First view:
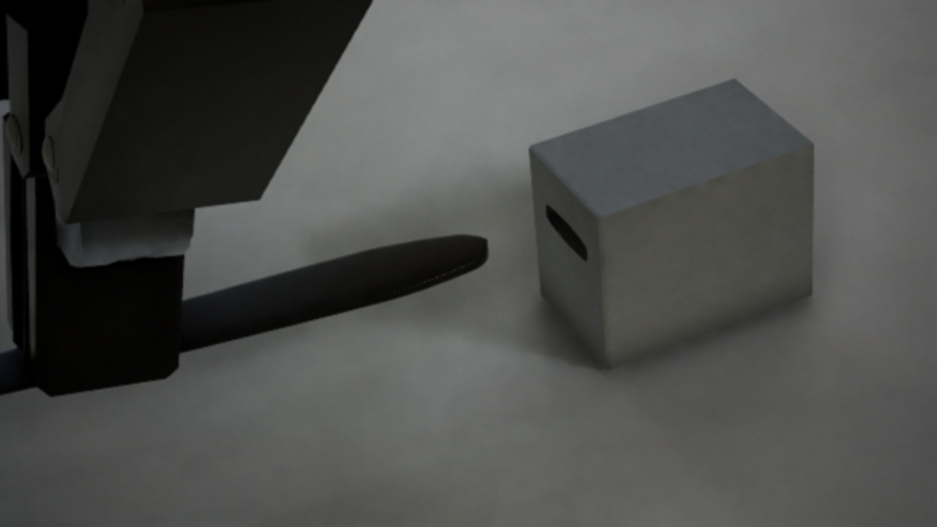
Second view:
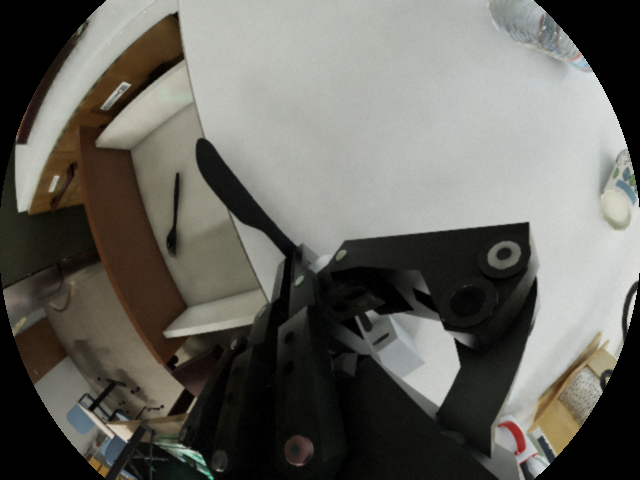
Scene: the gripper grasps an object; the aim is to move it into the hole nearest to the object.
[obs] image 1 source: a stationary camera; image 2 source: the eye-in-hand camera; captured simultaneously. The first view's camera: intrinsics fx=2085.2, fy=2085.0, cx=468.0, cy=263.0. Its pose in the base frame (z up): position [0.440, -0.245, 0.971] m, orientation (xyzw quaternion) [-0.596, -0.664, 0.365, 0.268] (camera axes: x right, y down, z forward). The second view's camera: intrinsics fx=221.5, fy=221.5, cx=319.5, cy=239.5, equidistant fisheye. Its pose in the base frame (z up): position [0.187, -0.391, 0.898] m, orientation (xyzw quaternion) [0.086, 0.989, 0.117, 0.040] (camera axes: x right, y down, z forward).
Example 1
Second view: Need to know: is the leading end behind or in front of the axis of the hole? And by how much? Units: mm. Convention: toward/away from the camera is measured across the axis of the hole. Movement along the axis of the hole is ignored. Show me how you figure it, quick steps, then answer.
The second view: leading end at (370, 330), hole at (380, 339)
The first view: leading end at (487, 246), hole at (566, 232)
Let g be the gap along the axis, d the offset away from the second view's camera, and s the offset downward in the second view
s ≈ 0.1 mm
In the second view it looks 9.6 mm out along the axis: 0.8 g + 0.6 d = 9.6
In the first view it looks -2.1 mm across the axis (down is positive): 0.95 d + 0.31 s = -2.1
Solving: g = 13.7 mm, d = -2.2 mm
So: In front, 2.2 mm

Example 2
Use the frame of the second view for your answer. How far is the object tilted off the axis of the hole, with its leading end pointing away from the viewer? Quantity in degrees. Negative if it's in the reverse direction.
4

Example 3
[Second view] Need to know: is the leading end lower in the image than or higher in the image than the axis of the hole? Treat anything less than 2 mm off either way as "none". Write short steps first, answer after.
Leading end at (370, 330), hole at (380, 339)
Gap along the axis ≈ 13.6 mm
Pushed straight in, it lands at (382, 340)
Its miss has a component of 0.2 px toward the bottom of the picture
Scale that way ≈ 1.43 px/mm
Offset = 0.2 / 1.43 = 0.1 mm
So: none

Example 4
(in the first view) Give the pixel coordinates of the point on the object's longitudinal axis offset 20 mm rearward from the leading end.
(369, 277)

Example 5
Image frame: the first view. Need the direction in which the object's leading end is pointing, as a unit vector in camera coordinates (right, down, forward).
[0.92, -0.25, 0.30]

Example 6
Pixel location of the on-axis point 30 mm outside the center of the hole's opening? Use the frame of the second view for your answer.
(353, 315)

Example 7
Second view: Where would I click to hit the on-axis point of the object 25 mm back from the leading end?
(347, 308)

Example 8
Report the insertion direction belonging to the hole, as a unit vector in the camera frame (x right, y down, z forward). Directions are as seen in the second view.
[0.69, 0.71, 0.13]

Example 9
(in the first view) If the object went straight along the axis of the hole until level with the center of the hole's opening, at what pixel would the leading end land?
(563, 219)

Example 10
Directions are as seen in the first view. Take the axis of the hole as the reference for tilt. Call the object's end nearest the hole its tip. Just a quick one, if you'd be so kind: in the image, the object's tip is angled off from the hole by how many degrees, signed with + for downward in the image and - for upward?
+4°

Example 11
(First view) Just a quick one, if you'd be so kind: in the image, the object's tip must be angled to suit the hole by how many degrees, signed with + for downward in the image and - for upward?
-4°
